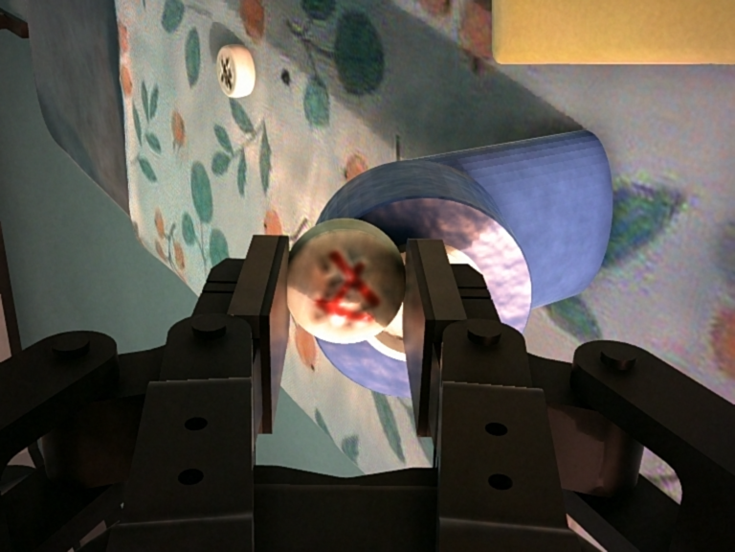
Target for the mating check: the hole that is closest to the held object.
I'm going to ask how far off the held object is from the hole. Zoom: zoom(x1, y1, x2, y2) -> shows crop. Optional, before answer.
zoom(90, 30, 520, 460)
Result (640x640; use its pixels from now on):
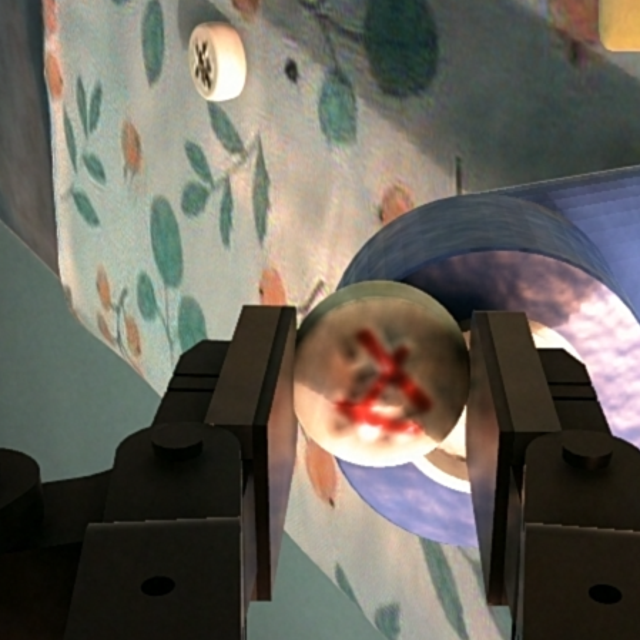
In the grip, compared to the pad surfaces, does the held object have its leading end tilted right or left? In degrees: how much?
left, 1°
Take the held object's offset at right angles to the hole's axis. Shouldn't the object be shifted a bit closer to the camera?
No
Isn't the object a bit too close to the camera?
Yes
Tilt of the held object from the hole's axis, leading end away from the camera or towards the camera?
away
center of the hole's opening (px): (492, 407)
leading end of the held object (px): (378, 361)
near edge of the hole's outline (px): (482, 327)
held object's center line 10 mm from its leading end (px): (379, 385)
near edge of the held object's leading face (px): (365, 278)
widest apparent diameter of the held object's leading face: 173 px
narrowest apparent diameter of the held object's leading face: 163 px
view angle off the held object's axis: 18°
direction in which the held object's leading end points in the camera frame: [-0.03, -0.31, 0.95]
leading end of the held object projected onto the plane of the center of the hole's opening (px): (378, 341)
